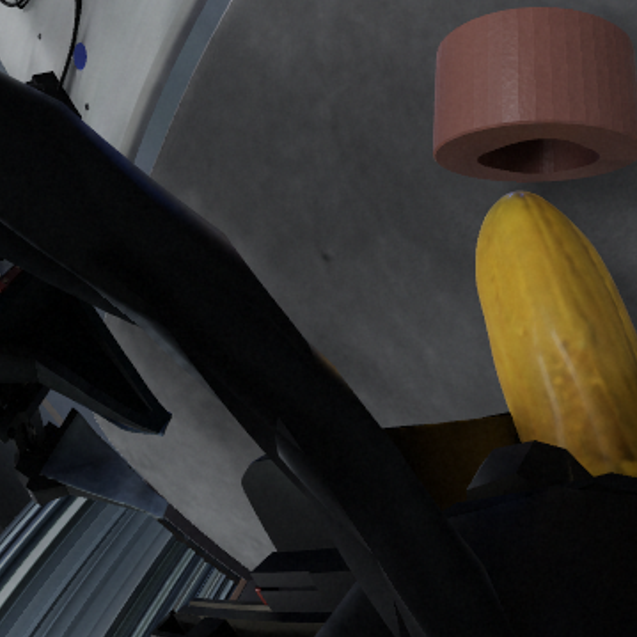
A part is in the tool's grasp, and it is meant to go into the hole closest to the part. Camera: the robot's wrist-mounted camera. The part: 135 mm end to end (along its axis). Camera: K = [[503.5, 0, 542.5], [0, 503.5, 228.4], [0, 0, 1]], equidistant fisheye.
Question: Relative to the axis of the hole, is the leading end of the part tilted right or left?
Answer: left
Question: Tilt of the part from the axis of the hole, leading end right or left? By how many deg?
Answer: 19° left
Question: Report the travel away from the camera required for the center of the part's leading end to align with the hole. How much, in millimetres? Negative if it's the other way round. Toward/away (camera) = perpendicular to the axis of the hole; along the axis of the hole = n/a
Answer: 4.2
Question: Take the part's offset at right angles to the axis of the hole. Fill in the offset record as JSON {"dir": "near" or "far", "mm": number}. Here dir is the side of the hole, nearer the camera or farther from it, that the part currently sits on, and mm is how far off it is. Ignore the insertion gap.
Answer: {"dir": "near", "mm": 4.2}
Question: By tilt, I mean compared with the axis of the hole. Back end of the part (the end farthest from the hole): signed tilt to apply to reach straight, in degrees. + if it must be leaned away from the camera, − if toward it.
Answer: 8°
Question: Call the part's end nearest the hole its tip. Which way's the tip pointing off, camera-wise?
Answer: Away from the camera.
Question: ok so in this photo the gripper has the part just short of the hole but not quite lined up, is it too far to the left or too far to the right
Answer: too far to the left
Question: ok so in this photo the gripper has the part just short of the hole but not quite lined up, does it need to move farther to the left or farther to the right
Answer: farther to the right
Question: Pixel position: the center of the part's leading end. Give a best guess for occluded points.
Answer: (507, 195)
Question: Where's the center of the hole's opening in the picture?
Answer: (538, 158)
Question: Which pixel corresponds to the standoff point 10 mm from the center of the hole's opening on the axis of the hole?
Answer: (539, 192)
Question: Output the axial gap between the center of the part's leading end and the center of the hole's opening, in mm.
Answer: 11.5
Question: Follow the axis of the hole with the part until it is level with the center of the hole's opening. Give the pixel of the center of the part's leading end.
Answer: (506, 154)
